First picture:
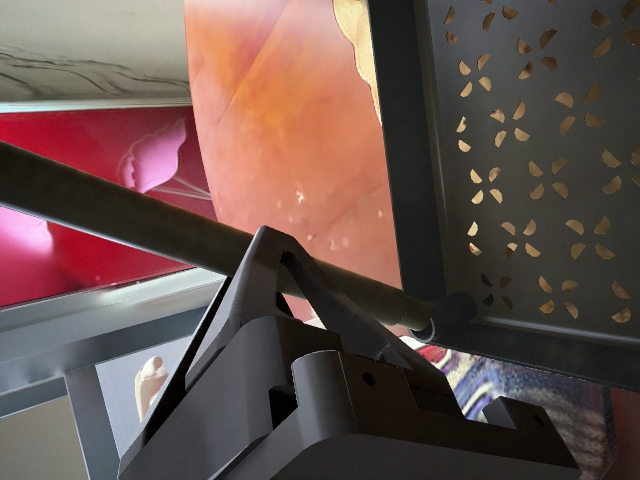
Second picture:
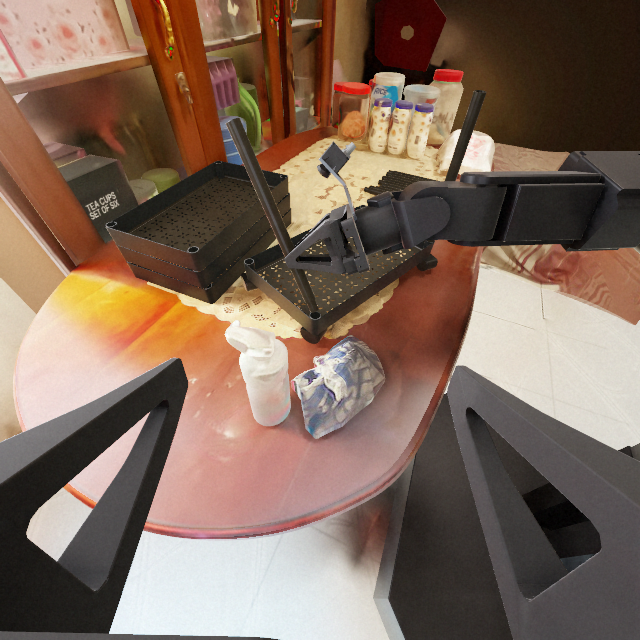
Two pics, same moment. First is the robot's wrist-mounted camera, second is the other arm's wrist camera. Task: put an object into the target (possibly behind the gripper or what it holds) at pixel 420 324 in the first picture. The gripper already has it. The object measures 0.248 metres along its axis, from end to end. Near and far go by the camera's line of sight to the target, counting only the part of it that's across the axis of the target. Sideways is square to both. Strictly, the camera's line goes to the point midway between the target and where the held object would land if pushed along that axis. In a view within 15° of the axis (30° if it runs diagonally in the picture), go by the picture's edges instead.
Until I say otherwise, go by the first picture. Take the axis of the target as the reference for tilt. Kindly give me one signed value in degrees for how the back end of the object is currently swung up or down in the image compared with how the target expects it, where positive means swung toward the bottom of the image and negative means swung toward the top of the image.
-27.4°
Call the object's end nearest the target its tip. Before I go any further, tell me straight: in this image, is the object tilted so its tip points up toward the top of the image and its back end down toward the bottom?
No
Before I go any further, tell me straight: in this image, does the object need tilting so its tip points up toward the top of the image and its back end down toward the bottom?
Yes
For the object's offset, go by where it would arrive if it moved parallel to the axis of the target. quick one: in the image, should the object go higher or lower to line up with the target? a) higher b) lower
b
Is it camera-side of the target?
Yes.
